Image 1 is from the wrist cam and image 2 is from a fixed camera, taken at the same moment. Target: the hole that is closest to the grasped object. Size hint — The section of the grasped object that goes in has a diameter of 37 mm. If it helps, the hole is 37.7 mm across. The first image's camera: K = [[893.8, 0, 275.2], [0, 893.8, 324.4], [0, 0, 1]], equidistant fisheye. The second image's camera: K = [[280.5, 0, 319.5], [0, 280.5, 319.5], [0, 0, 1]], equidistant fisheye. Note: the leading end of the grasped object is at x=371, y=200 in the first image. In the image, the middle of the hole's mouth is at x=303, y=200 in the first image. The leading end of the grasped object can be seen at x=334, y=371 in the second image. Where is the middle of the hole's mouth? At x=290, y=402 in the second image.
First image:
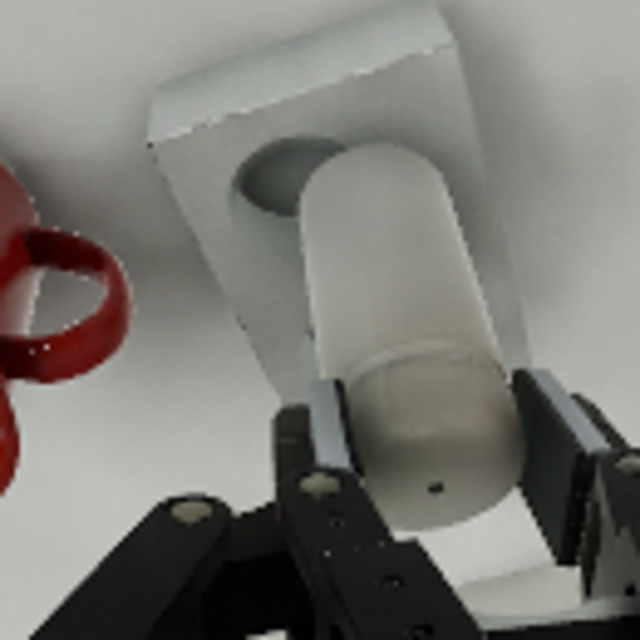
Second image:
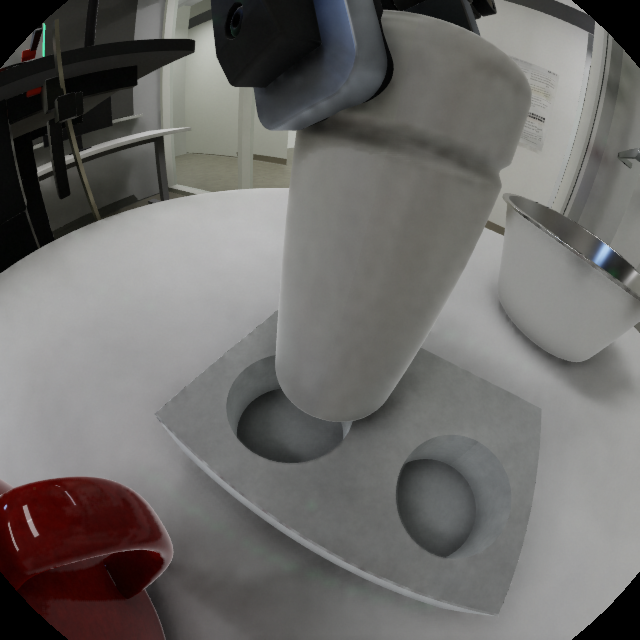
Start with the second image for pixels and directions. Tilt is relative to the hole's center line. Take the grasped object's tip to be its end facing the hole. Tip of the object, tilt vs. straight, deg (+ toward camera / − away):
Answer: -2°

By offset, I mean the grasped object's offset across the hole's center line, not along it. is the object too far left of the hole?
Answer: no

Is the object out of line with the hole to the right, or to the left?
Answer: right

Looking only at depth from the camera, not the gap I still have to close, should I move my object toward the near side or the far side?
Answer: Toward the near side.

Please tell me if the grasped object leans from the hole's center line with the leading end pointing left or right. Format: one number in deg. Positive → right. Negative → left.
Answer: -4

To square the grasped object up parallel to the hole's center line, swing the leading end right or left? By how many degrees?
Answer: Right, 4 deg
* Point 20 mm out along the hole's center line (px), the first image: x=308, y=247
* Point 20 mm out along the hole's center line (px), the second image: x=291, y=358
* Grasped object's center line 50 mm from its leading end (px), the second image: x=380, y=223
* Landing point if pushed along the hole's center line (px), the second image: x=333, y=374
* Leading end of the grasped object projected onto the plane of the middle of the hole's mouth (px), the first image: x=370, y=197

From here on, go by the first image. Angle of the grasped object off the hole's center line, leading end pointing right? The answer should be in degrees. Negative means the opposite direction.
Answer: 0
